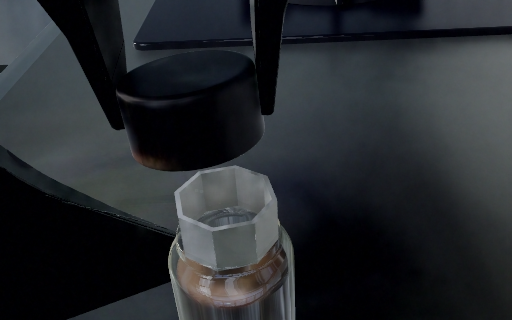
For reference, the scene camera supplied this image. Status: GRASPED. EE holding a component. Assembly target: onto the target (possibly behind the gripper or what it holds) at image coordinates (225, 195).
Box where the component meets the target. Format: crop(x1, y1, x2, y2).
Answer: crop(100, 10, 400, 310)
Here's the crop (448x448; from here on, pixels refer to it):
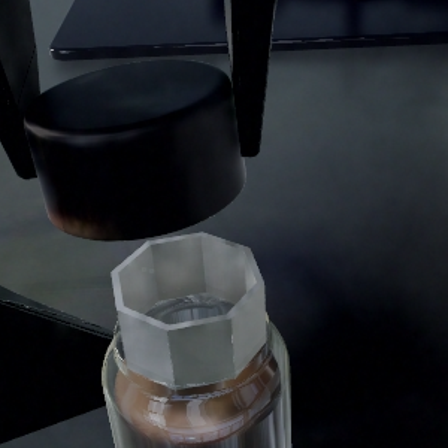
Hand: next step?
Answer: Swing the component's tail end 4° to the right and 6° toward the viewer, pivoting on its lower end. Move the component 5.4 mm to the right. Then guide it straight on.
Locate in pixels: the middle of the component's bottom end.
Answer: (147, 190)
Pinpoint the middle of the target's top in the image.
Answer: (186, 277)
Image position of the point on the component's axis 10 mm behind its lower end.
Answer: (136, 140)
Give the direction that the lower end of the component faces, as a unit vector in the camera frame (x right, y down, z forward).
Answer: [0.14, 0.86, 0.48]
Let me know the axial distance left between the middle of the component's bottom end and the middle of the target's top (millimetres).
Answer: 21.1
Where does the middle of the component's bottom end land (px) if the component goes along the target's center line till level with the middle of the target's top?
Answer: (159, 279)
